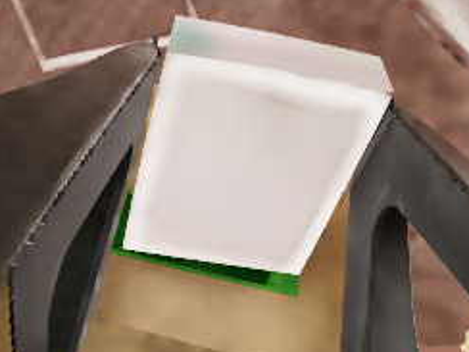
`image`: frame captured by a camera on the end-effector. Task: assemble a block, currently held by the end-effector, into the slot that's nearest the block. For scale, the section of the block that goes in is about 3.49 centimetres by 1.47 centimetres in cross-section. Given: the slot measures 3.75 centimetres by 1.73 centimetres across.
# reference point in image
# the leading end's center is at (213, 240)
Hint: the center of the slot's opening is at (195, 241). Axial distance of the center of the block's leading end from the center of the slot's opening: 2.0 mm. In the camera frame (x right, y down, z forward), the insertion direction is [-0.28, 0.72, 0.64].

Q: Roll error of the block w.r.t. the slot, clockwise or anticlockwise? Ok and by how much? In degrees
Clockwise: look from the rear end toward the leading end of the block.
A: anticlockwise, 6°
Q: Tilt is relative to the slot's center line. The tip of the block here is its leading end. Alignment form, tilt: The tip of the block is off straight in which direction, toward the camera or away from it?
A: The tip is off straight by 3° away from the camera.
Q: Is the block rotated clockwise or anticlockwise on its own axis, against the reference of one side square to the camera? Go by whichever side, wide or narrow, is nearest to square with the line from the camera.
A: anticlockwise
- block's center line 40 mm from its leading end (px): (275, 70)
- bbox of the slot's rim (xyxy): [96, 192, 286, 285]
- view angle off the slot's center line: 48°
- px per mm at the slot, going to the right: 5.0
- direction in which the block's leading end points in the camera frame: [-0.27, 0.68, 0.68]
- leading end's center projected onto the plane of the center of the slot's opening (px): (211, 247)
